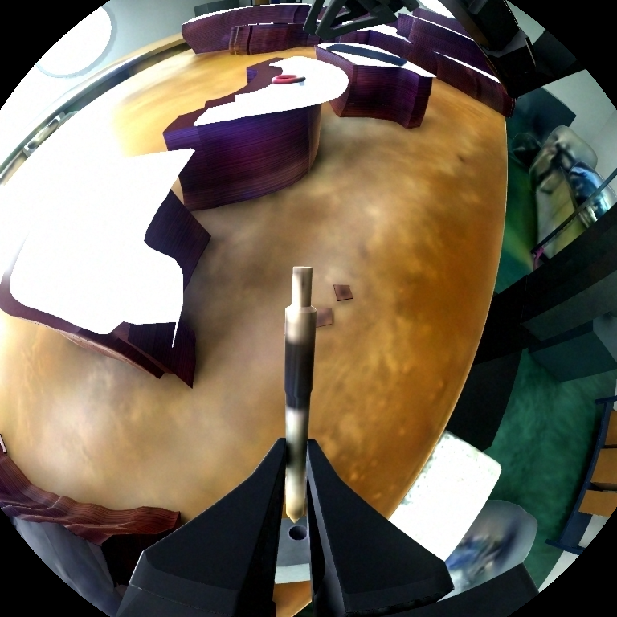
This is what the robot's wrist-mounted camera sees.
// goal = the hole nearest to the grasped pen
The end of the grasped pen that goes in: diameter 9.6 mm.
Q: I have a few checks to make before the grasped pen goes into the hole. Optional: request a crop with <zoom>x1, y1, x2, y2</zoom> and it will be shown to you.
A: <zoom>240, 480, 340, 580</zoom>
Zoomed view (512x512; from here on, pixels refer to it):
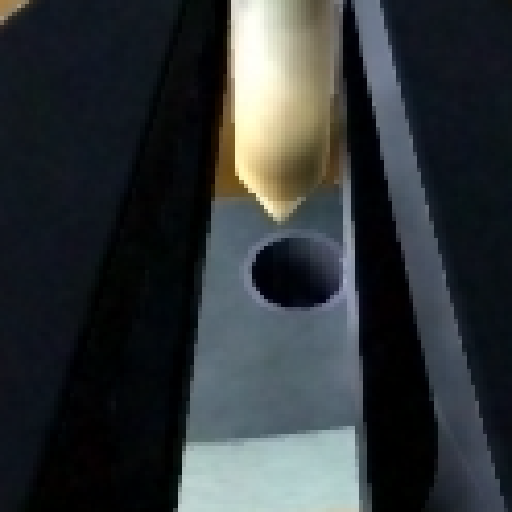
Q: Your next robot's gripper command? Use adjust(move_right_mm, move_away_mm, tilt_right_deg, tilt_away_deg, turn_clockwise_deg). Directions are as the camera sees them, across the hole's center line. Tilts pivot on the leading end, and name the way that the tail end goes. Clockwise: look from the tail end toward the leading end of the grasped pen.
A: adjust(1.9, -6.2, -1, 0, 0)
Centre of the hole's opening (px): [297, 272]
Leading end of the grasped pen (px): [280, 219]
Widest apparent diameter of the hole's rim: 94 px
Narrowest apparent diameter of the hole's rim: 72 px
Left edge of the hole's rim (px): [250, 271]
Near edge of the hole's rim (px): [297, 309]
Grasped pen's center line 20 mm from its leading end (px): [281, 134]
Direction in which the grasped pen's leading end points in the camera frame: [-0.04, 0.97, 0.22]
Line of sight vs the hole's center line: 26°
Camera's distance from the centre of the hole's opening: 16.2 cm
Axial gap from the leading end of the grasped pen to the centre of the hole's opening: 2.5 mm
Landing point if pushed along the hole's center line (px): [280, 228]
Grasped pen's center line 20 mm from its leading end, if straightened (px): [279, 134]
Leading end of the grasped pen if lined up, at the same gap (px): [297, 263]
